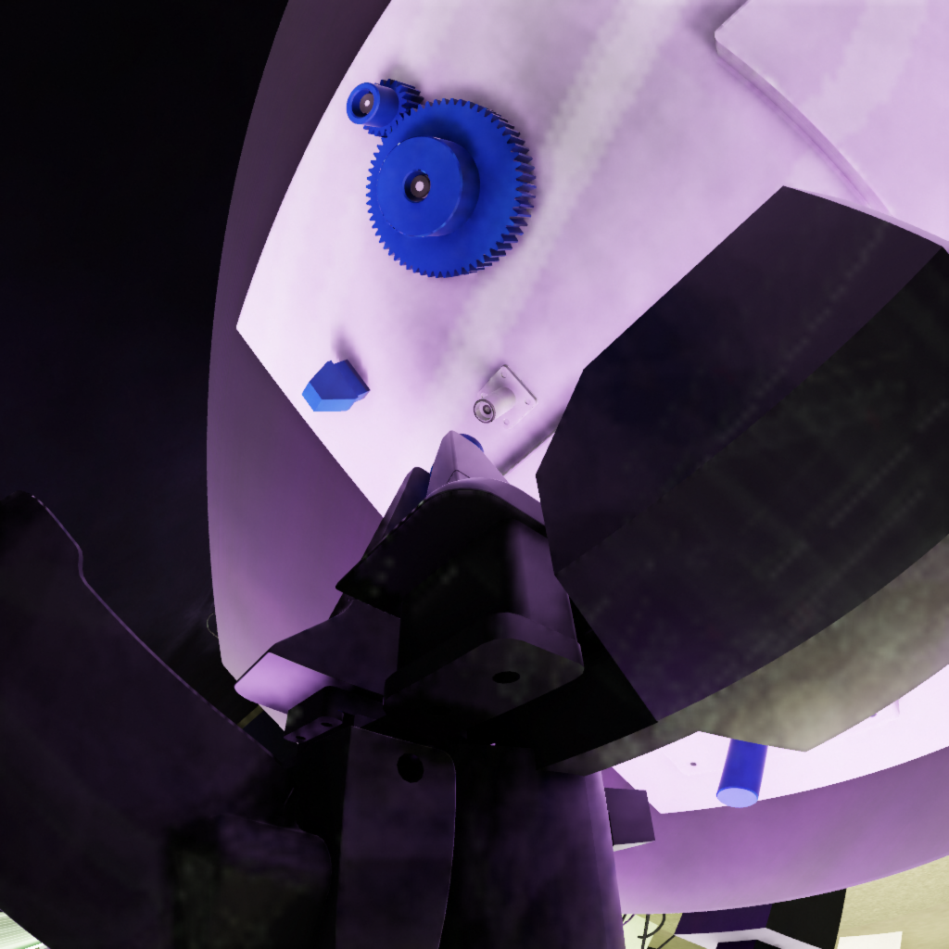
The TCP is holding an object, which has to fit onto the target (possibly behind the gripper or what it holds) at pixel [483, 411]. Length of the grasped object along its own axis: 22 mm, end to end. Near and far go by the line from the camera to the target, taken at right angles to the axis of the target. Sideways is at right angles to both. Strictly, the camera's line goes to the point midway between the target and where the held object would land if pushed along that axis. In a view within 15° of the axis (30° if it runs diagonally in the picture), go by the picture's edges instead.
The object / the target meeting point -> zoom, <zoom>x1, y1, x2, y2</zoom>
<zoom>400, 360, 520, 480</zoom>
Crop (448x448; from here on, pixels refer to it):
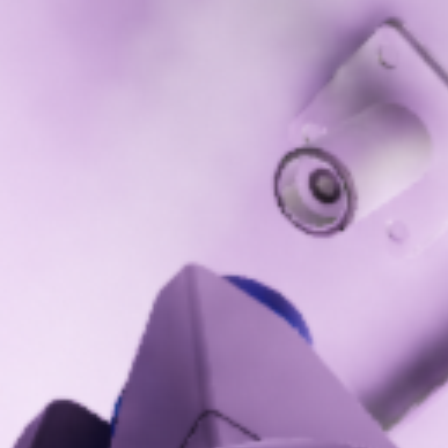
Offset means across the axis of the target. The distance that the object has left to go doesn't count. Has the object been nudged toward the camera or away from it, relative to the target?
Away from it
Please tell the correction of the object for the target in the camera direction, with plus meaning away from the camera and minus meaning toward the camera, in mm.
-5.8 mm
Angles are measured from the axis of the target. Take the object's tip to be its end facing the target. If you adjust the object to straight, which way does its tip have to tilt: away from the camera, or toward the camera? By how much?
Toward the camera, 17.6 degrees
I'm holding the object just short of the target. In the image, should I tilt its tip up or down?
Down
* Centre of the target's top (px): (312, 194)
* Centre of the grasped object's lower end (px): (230, 349)
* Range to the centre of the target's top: 15.8 cm
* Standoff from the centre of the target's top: 14.0 mm
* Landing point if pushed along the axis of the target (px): (314, 290)
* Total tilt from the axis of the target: 22.6°
